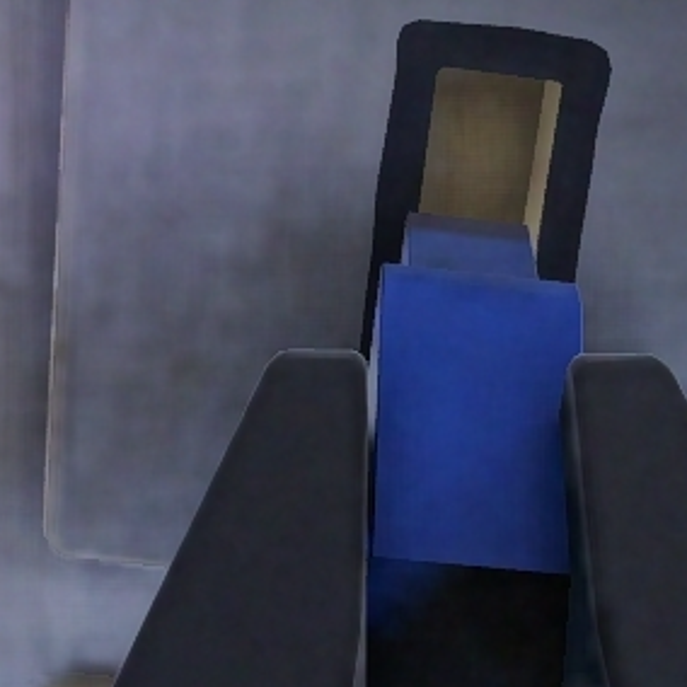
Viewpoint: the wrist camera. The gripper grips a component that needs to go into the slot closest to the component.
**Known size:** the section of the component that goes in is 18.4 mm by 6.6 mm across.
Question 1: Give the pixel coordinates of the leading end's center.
x=446, y=367

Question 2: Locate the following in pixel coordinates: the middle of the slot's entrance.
x=477, y=234

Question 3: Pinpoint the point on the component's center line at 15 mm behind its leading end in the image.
x=455, y=518

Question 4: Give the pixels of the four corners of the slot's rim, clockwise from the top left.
x=436, y=63, x=566, y=80, x=516, y=392, x=395, y=378

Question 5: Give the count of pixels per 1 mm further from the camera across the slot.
16.2

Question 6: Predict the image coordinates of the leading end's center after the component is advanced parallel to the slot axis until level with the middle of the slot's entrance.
x=444, y=317

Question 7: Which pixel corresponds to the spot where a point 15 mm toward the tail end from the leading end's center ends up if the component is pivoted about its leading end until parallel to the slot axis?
x=451, y=481

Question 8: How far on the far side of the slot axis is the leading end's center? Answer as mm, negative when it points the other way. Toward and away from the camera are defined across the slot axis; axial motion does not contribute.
5

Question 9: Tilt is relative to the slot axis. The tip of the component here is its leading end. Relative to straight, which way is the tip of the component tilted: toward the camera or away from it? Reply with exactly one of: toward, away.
toward

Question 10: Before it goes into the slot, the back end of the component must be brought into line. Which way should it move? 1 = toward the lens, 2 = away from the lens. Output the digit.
1

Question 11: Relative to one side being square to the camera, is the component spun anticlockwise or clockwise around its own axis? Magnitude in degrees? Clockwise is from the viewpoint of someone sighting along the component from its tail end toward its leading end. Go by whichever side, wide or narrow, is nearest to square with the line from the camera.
11 degrees clockwise

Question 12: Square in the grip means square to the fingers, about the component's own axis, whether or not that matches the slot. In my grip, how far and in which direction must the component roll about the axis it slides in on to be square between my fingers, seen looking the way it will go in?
6° counterclockwise

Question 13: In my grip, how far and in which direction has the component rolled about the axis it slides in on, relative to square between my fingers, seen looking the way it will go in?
6° clockwise
